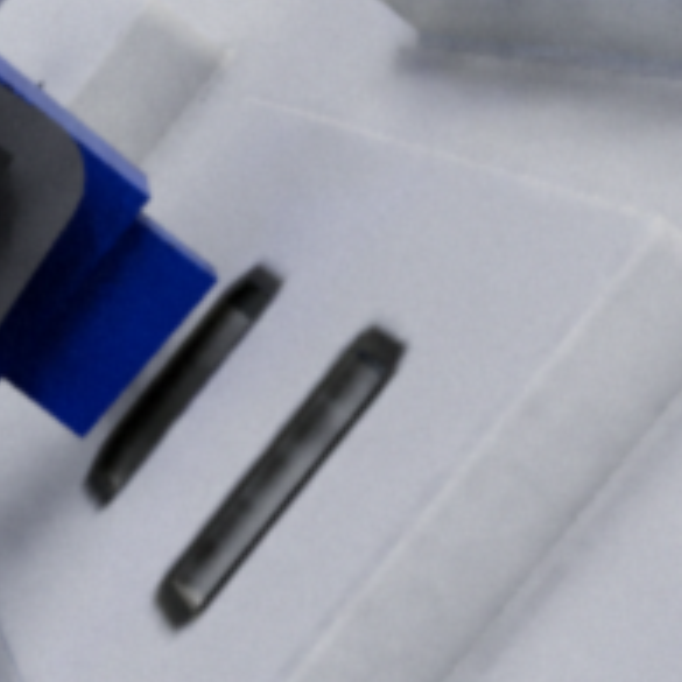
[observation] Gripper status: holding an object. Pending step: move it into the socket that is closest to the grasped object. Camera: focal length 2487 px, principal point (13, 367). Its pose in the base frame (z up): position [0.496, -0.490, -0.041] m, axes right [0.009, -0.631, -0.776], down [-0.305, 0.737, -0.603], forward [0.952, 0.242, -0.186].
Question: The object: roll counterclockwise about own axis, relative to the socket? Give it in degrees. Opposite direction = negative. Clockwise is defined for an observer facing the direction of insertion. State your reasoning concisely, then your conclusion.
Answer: Across its leading end, its midline runs from (83, 428) to (216, 271)
Matched to the socket, that would run from (84, 431) to (214, 269)
So it's rolled about 8° clockwise
=> -8
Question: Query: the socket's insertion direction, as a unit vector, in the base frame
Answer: [0.00, 0.00, -1.00]
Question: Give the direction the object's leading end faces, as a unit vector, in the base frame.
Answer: [-0.07, -0.01, -1.00]
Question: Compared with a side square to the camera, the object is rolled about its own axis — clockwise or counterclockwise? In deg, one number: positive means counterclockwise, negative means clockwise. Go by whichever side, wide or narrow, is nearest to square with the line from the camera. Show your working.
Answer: Across its leading end, its midline runs from (83, 428) to (216, 271)
Square to the camera, that would run from (84, 431) to (214, 269)
So it's rolled about 9° clockwise
=> -9
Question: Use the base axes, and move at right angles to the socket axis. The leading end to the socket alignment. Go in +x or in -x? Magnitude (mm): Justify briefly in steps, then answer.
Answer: Move down in the image ≈ 0.5 mm, along [-0.21, 0.98, 0.00]
Move away from the camera ≈ 0.7 mm, along [0.98, 0.21, 0.00]
x: 0.5 × -0.21 + 0.7 × 0.98 = 0.6 mm
=> +x, 0.6 mm
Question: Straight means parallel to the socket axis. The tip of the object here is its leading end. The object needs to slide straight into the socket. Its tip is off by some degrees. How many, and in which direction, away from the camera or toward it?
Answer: 4 degrees, toward the camera.
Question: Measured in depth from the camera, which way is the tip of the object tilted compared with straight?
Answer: Toward the camera
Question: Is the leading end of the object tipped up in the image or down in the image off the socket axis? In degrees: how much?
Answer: 0°
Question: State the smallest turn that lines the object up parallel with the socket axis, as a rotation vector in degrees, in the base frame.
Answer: [0, -4, 0]
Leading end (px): (149, 350)
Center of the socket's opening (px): (178, 381)
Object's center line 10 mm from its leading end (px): (52, 273)
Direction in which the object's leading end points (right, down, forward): [0.78, 0.62, 0.11]
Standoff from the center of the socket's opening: 3.7 mm
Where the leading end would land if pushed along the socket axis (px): (184, 378)
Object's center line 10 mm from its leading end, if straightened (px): (52, 274)
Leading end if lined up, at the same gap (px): (143, 354)
